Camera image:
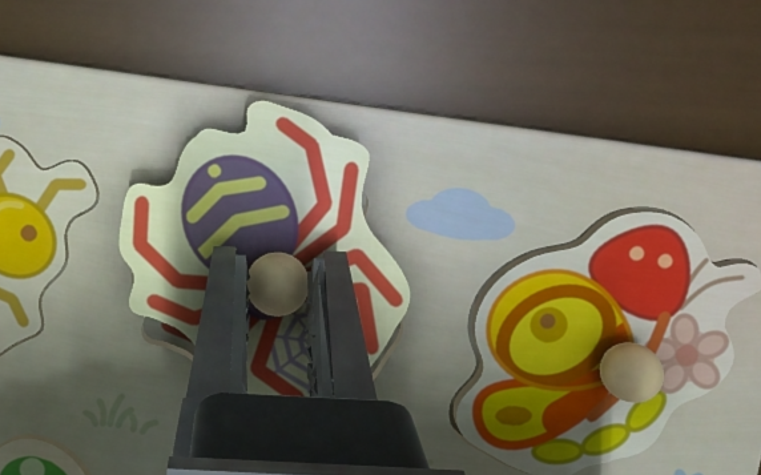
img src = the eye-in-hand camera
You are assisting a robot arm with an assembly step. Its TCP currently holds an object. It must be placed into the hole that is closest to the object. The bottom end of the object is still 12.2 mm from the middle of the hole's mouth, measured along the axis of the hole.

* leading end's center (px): (267, 257)
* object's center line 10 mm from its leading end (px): (269, 264)
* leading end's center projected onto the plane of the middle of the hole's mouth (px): (266, 244)
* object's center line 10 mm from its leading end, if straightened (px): (268, 270)

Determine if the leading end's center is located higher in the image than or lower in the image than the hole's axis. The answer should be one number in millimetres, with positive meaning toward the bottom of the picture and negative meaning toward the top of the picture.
-11.6

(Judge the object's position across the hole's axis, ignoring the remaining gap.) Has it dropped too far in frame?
No

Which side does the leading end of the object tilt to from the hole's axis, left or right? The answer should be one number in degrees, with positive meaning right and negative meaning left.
-1

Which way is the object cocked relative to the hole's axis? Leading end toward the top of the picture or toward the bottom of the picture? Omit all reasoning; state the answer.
down
